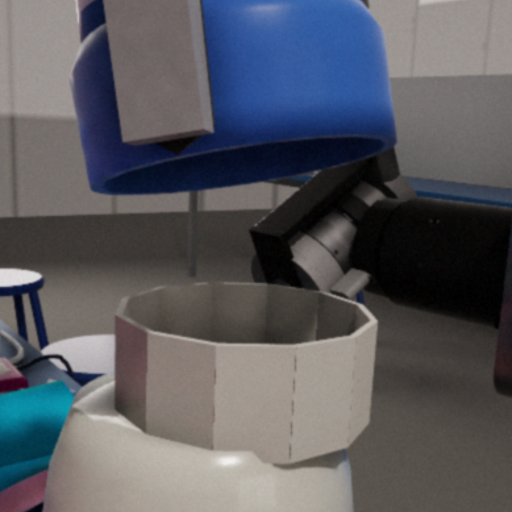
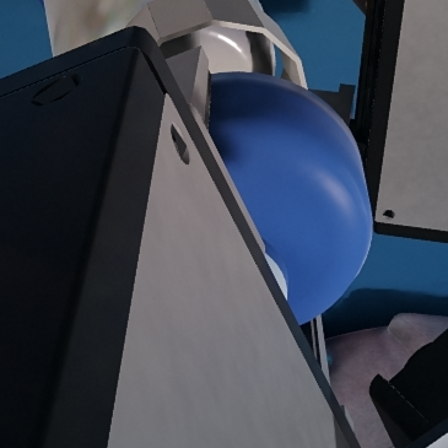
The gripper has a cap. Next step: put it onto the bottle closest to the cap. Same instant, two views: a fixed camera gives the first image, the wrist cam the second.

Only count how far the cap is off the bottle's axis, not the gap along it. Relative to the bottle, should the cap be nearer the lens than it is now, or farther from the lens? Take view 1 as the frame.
Farther
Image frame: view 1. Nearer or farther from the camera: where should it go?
farther
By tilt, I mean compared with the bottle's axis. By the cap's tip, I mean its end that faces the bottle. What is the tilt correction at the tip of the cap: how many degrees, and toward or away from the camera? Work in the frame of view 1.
11° away from the camera
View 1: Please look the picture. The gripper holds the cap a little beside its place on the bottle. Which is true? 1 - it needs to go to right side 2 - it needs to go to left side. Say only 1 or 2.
1
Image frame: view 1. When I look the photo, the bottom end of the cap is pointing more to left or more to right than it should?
right
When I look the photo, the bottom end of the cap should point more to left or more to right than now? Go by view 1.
left
